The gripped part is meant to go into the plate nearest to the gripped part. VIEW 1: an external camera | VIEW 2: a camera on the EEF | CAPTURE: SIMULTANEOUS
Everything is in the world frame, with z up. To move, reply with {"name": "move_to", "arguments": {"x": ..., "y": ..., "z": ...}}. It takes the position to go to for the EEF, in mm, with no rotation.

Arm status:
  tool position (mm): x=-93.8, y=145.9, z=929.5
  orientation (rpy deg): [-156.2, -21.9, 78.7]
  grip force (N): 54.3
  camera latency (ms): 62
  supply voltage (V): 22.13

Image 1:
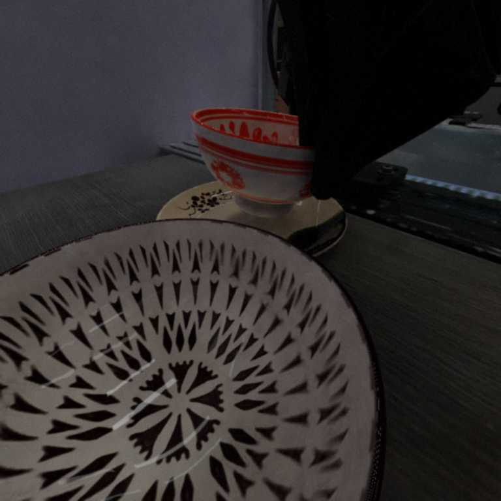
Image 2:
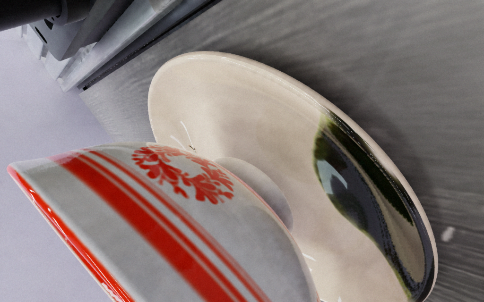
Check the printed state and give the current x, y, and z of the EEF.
x=-93.8, y=145.9, z=929.5
